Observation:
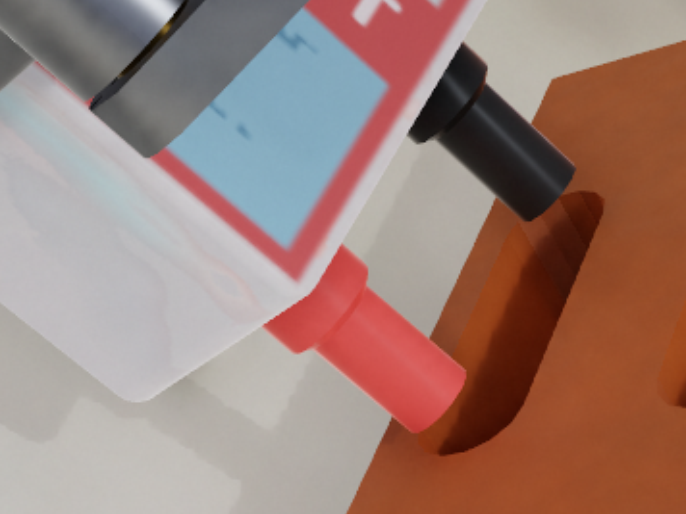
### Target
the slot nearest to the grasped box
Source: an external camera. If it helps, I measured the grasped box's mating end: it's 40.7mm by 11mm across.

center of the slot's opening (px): (514, 315)
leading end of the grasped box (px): (495, 293)
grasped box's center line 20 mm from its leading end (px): (347, 162)
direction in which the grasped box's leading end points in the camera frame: [0.72, 0.60, 0.36]
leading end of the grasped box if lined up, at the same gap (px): (499, 290)
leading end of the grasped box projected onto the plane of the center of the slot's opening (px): (511, 318)
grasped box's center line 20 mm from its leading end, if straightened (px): (400, 133)

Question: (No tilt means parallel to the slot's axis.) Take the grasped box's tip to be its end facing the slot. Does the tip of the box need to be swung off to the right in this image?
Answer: No.

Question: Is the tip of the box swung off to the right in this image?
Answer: Yes.

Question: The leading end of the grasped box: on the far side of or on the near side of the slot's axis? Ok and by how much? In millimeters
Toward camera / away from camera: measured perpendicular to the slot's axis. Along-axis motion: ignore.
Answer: 0 mm

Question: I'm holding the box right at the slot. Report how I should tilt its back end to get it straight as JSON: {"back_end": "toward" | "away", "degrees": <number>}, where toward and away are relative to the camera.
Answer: {"back_end": "toward", "degrees": 11.1}

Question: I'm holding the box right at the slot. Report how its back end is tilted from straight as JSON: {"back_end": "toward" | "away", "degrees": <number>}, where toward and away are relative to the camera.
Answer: {"back_end": "away", "degrees": 11.1}

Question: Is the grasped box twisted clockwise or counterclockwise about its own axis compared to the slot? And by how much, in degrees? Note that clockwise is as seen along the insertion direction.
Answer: 9.1° clockwise

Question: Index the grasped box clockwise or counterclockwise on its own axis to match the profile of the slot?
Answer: counterclockwise
